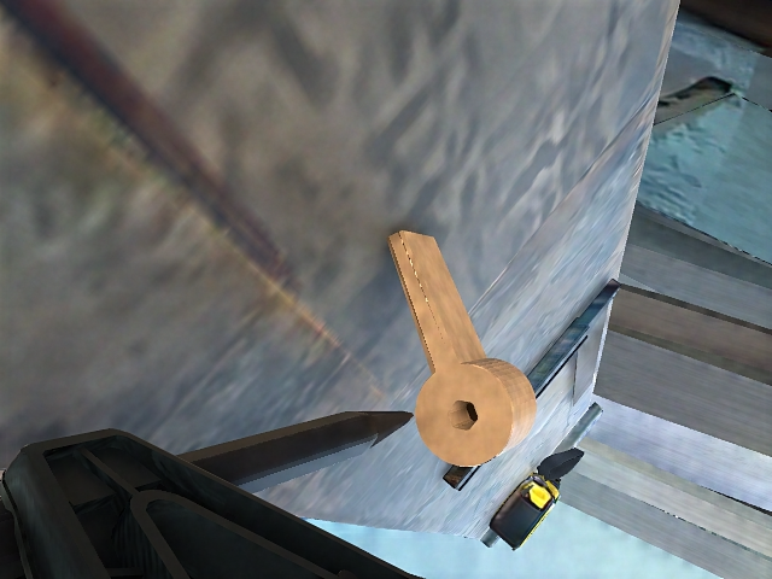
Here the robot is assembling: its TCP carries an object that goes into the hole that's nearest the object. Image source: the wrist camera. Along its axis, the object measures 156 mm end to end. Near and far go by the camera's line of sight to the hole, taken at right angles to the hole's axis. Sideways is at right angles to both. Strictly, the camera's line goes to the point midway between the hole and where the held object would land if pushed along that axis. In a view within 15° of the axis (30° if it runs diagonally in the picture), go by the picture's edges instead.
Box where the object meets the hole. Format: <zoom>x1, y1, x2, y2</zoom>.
<zoom>320, 310, 500, 490</zoom>
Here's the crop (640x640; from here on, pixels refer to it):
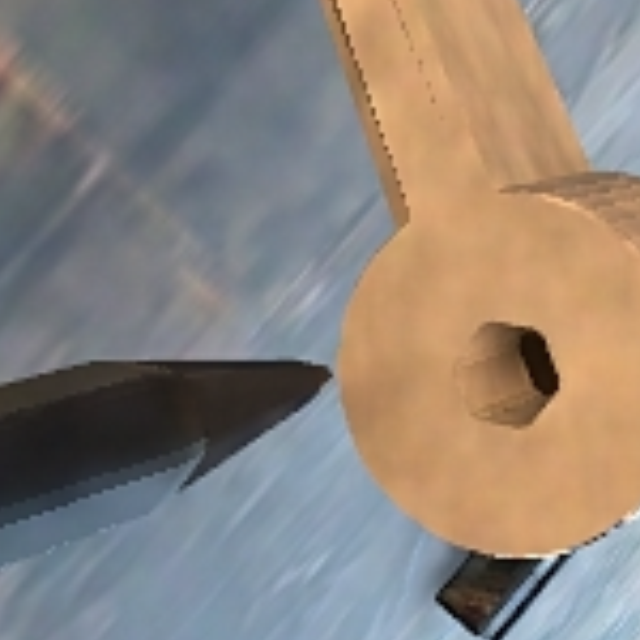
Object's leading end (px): (324,374)
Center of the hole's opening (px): (506,374)
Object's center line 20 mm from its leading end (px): (144,430)
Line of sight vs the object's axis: 26.1 degrees
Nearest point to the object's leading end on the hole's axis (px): (438,400)
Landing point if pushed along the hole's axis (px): (397,350)
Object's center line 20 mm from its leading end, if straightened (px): (168,423)
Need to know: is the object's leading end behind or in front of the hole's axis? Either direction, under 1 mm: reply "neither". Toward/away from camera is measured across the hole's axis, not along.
Behind
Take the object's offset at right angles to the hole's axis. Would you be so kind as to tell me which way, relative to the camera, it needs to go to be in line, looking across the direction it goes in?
Toward the camera
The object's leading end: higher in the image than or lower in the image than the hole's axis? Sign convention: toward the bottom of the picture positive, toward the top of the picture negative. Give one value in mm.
-3.2
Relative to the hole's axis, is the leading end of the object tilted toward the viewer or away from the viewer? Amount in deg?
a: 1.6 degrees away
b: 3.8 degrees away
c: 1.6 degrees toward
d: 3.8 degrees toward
d
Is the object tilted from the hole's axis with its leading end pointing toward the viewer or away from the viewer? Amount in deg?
3.8 degrees toward
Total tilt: 3.8 degrees
